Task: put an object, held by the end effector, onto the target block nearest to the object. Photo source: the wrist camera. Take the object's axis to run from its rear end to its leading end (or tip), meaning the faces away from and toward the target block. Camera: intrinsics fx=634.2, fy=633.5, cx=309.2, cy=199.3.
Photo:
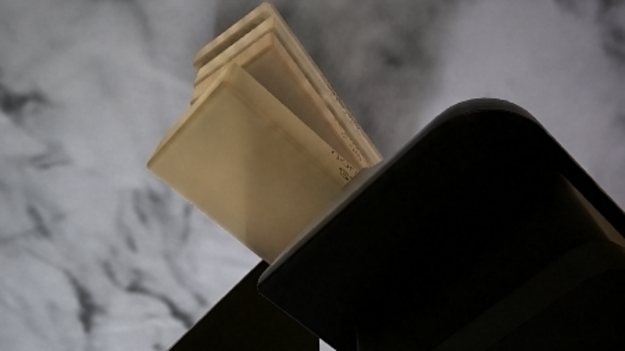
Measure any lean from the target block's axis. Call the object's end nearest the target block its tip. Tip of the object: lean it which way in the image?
Left

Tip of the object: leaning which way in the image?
Right

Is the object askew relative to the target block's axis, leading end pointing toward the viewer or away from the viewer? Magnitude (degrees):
0°

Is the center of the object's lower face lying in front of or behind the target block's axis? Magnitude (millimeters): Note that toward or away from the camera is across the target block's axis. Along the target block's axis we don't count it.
In front, 2 mm

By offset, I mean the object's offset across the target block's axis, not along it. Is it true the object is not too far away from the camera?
Yes

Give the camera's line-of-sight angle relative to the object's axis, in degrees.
29°

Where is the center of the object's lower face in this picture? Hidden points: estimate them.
(327, 212)

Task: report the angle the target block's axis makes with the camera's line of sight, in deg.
27°

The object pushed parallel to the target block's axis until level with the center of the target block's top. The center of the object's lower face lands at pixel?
(323, 187)

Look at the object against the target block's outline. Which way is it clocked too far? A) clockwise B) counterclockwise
B

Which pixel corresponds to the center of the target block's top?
(322, 194)

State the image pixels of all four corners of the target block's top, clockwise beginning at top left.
(185, 105), (272, 41), (439, 270), (362, 315)

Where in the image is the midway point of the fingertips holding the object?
(330, 221)

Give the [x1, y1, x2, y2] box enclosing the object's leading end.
[159, 58, 478, 335]
